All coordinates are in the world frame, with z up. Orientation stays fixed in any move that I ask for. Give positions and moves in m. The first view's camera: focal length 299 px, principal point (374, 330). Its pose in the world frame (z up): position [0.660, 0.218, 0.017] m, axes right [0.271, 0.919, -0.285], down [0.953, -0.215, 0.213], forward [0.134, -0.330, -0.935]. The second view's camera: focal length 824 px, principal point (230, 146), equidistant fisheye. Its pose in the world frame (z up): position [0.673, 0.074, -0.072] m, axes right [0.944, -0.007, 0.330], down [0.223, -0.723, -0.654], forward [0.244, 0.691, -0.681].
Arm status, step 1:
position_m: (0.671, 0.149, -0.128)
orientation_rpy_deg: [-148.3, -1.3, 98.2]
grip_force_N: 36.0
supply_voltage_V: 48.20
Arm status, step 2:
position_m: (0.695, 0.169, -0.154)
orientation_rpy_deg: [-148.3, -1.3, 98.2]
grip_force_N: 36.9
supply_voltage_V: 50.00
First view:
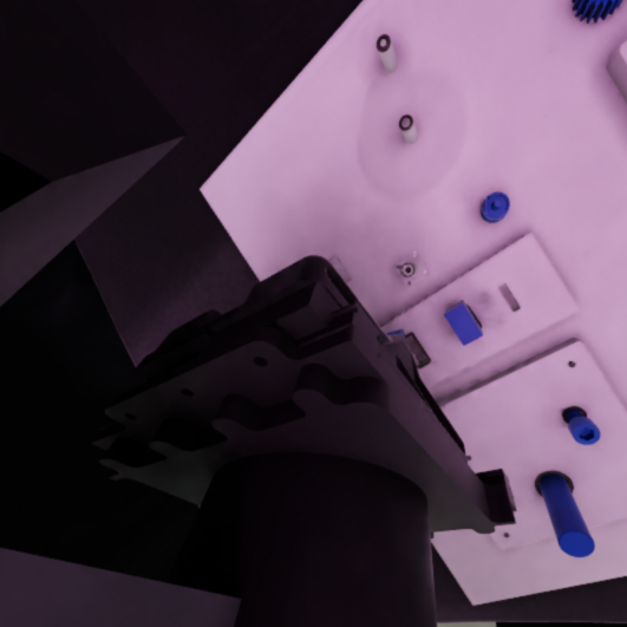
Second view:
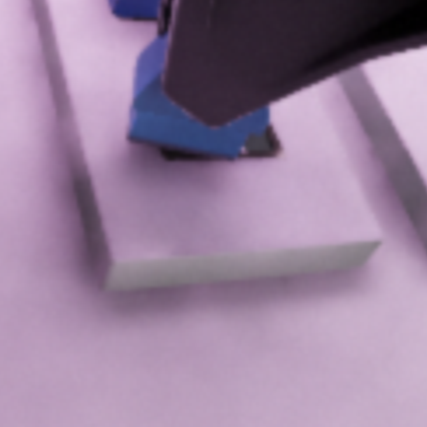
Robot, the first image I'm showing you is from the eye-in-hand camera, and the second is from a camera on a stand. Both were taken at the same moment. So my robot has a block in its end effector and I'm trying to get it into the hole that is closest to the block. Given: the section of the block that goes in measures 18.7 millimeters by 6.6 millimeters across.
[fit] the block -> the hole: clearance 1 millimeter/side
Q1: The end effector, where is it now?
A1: (0.695, 0.169, -0.154)
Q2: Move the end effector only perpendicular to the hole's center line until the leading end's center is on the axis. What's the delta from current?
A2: (0.007, 0.006, 0.000)
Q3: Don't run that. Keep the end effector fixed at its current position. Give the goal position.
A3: (0.695, 0.169, -0.154)
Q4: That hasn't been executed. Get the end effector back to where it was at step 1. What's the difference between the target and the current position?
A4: (-0.024, -0.020, 0.026)
